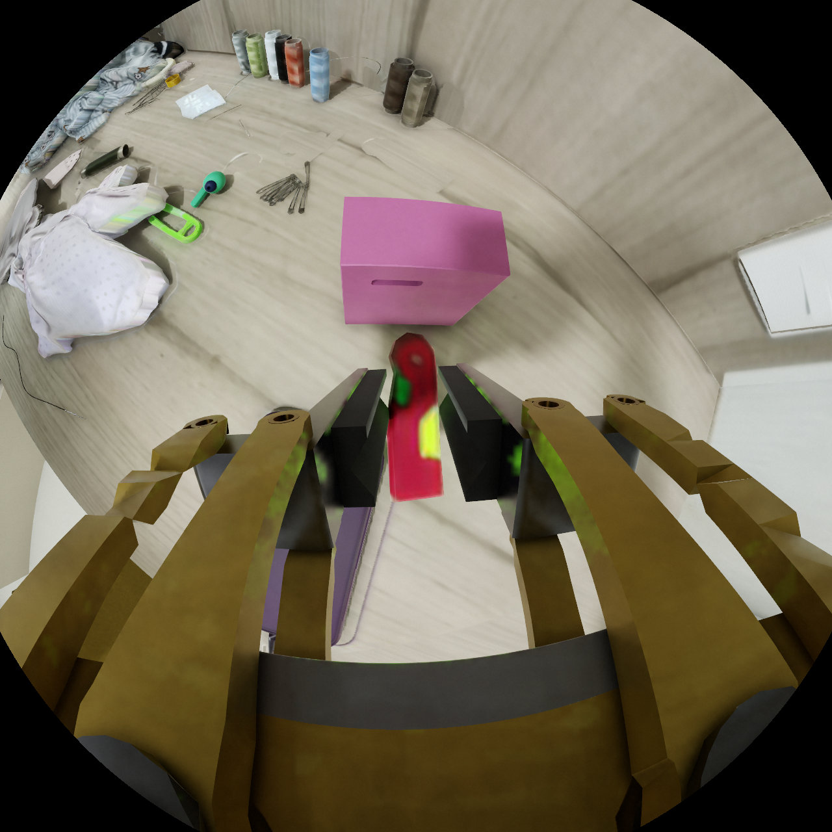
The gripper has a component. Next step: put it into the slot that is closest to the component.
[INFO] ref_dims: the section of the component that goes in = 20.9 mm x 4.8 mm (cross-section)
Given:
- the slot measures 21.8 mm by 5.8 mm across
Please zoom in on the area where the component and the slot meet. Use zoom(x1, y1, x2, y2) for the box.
zoom(250, 180, 600, 530)
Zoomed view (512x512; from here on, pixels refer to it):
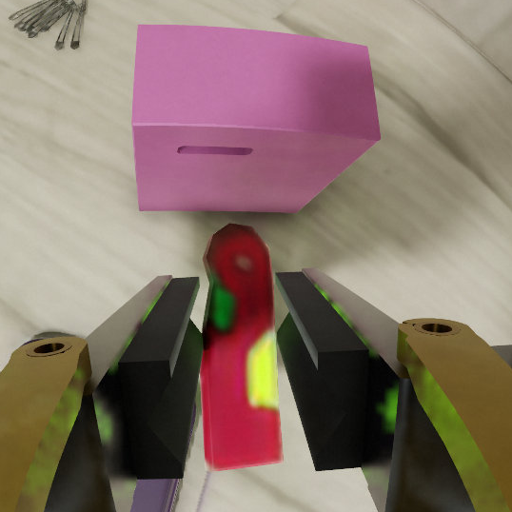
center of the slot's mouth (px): [215, 150]
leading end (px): [236, 224]
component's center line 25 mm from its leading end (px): [240, 309]
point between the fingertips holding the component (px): [238, 310]
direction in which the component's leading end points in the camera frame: [-0.04, -1.00, -0.02]
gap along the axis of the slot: 21 mm
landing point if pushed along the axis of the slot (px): [234, 160]
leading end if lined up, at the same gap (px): [216, 218]
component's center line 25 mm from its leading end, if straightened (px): [239, 309]
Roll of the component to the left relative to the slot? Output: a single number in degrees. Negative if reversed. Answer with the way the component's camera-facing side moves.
-11
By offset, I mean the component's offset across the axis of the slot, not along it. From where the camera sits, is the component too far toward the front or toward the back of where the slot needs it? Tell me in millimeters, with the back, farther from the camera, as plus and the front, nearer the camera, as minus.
+8 mm
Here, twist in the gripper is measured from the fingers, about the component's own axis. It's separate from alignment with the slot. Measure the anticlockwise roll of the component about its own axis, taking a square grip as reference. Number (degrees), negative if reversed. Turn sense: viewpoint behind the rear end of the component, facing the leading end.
-21
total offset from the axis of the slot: 10 mm
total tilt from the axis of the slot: 1°
